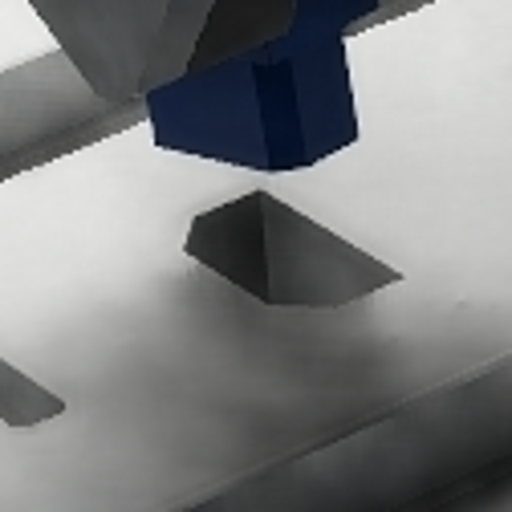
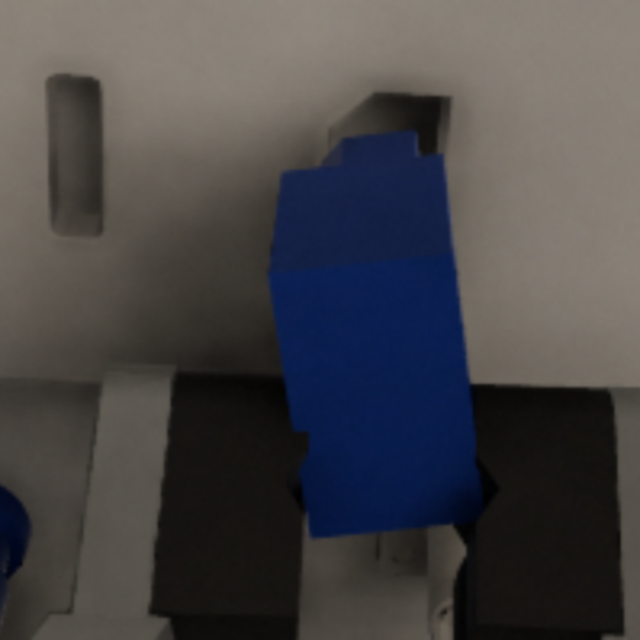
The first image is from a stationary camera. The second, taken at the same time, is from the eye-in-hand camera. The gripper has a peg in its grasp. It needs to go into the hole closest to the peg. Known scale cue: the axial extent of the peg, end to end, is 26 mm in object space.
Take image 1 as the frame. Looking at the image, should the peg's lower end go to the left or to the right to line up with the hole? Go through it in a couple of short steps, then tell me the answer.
Leading end at (247, 140), hole at (279, 253)
Gap along the axis ≈ 9.4 mm
Pushed straight in, it lands at (256, 246)
Its miss has a component of 21.7 px to the left
Scale that way ≈ 12.92 px/mm
Offset = 21.7 / 12.92 = 1.7 mm
So: right
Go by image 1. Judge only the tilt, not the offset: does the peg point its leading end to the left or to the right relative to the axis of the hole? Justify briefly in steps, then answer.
Leading end at (247, 140)
10 mm back along its center line: (227, 20)
If it were straight, that would be at (237, 25)
The difference has a component of 9.5 px to the left
At about 13.17 px/mm, that's 9.5 / 13.17 = 0.7 mm
Its back end leans asin(0.7 / 10) = 4° that way, so its leading end points to the right
So: right
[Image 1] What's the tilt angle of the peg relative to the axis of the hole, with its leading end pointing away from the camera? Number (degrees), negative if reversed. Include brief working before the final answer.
Leading end at (247, 140)
10 mm back along its center line: (227, 20)
If it were straight, that would be at (237, 25)
The difference has a component of 7.1 px further from the camera
At about 6.07 px/mm, that's 7.1 / 6.07 = 1.2 mm
Its back end leans asin(1.2 / 10) = 7° that way, so its leading end points nearer to the camera
So: -7
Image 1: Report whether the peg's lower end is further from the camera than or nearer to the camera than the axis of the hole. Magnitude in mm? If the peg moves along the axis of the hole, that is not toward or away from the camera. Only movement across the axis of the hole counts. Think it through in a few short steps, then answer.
Image 1: leading end at (247, 140), hole at (279, 253)
Image 2: leading end at (378, 226), hole at (384, 186)
Let g be the gap along the axis, d the offset away from image 1's camera, and s the offset to the right in image 1
s ≈ -1.7 mm
In image 1 it looks 8.9 mm out along the axis: 0.86 g + 0.5 d = 8.9
In image 2 it looks 3.3 mm out along the axis: 0.54 g - 0.67 d + 0.51 s = 3.3
Solving: g = 9.5 mm, d = 1.4 mm
So: further, 1.4 mm
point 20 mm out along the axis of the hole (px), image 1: (259, 26)
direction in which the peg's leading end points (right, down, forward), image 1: [0.18, 0.92, 0.34]
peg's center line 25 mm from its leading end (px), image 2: (379, 389)
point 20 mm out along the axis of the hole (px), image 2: (382, 326)
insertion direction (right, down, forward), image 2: [0.00, -0.46, 0.89]
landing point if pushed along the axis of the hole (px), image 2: (379, 165)
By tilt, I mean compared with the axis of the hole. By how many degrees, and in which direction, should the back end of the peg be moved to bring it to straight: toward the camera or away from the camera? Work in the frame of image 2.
8°, away from the camera
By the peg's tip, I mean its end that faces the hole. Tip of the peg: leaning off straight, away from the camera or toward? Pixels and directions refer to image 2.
Away
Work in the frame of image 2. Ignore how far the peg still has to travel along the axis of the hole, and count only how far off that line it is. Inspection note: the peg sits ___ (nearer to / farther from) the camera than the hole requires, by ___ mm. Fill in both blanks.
Nearer to, 2.2 mm
